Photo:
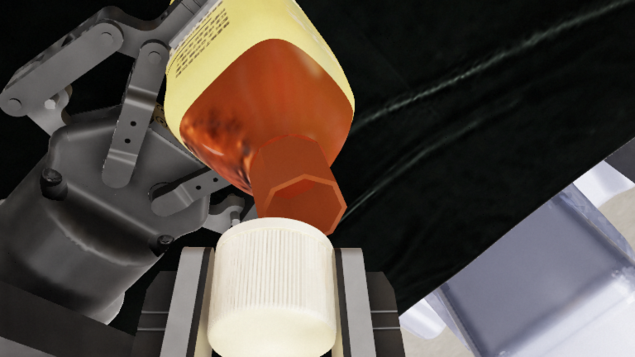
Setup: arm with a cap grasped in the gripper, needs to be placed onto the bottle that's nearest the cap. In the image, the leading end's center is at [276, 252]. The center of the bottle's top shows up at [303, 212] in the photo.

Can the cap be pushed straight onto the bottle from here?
Not yet. Swing the cap's tail end 14 deg right and 9 deg toward the camera, pivoting on its leading end. Move the cap 10 mm right and 4 mm toward the camera. Then push it straight on.

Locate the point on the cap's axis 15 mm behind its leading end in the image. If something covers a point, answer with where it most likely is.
[274, 302]

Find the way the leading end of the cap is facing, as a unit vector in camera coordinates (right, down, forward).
[-0.03, -0.72, 0.70]

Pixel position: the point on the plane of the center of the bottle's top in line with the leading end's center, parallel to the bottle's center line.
[271, 234]
